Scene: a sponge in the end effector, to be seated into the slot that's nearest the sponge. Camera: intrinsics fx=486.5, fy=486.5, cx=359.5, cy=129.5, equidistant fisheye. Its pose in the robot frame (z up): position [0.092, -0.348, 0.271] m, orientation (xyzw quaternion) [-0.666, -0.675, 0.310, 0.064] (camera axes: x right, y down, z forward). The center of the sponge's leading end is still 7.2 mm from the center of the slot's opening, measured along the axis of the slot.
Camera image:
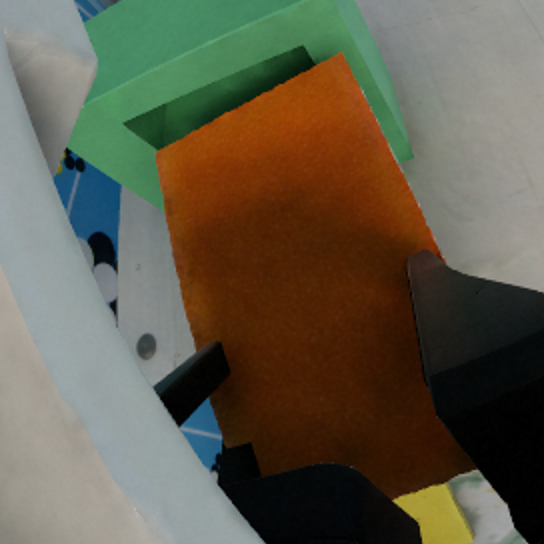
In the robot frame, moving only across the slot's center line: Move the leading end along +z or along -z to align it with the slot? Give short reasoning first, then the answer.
Move right ≈ -11.2 mm, along [-0.26, 0.83, -0.49]
Move to the far side ≈ 1.9 mm, along [0.15, -0.47, -0.87]
z: -11.2 × -0.49 + 1.9 × -0.87 = 3.8 mm
Answer: +z
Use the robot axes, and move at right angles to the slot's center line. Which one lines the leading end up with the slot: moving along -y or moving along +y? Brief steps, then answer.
Move right ≈ -11.2 mm, along [-0.26, 0.83, -0.49]
Move to the far side ≈ 1.9 mm, along [0.15, -0.47, -0.87]
y: -11.2 × 0.83 + 1.9 × -0.47 = -10.2 mm
Answer: -y
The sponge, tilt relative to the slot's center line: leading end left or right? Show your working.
Leading end at (257, 118)
50 mm back along its center line: (306, 265)
If it were straight, that would be at (270, 268)
The difference has a component of 36.8 px right
At about 3.75 px/mm, that's 36.8 / 3.75 = 9.8 mm
Its rear end leans asin(9.8 / 50) = 11° that way, so its leading end points left
Answer: Left
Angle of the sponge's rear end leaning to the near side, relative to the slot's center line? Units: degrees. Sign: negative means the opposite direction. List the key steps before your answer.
If it were straight, the sponge would be seen about 52° from end-on
It's seen about 55° from end-on
Its rear end leans 55 - 52 = 3° to the far side, so its leading end points to the near side
Answer: -3
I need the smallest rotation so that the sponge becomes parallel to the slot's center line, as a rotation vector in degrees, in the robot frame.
[2, -7, -9]
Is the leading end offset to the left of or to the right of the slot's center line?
Right
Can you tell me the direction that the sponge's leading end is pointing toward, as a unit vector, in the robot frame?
[-0.89, -0.44, 0.13]
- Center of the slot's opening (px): (222, 106)
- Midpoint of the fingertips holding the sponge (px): (326, 309)
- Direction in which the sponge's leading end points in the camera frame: [-0.36, -0.80, 0.49]
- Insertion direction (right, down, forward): [-0.18, -0.80, 0.58]
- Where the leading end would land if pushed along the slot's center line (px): (256, 101)
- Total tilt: 12°
